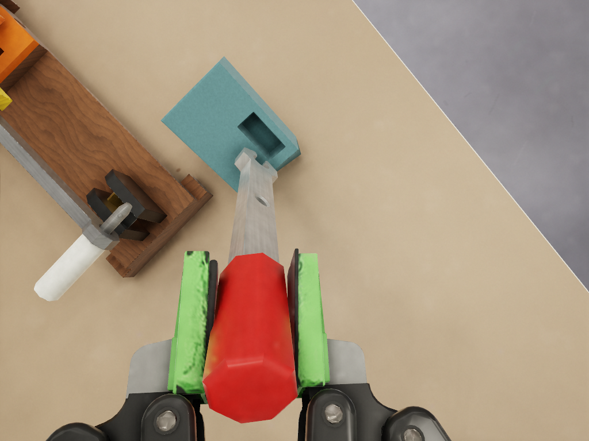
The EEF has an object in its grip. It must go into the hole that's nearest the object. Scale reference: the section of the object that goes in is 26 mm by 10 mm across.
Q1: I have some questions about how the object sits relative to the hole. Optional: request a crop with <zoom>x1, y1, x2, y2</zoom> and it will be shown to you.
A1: <zoom>130, 80, 330, 280</zoom>
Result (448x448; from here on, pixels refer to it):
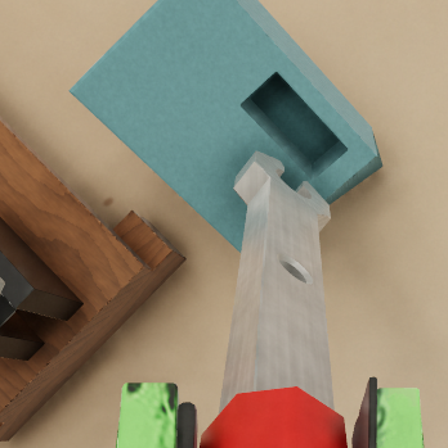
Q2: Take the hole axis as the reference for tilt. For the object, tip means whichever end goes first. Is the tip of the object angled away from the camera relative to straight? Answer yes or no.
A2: yes
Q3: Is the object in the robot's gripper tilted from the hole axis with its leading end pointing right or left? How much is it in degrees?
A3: 1° left
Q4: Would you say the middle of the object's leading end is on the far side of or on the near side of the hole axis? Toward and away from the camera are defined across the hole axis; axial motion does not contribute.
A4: Far side
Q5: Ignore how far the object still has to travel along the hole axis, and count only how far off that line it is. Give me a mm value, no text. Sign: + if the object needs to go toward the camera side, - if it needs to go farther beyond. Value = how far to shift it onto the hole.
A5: 15.9
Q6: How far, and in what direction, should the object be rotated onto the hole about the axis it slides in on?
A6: 9 degrees clockwise
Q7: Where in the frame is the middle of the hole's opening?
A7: (295, 127)
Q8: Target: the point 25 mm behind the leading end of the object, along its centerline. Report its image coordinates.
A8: (282, 211)
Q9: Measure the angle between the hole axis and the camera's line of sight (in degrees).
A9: 17
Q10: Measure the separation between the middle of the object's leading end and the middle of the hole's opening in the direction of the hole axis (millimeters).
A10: 3.8
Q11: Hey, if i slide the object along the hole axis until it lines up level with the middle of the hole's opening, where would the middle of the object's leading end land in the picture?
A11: (283, 179)
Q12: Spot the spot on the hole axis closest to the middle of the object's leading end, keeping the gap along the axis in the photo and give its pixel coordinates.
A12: (294, 131)
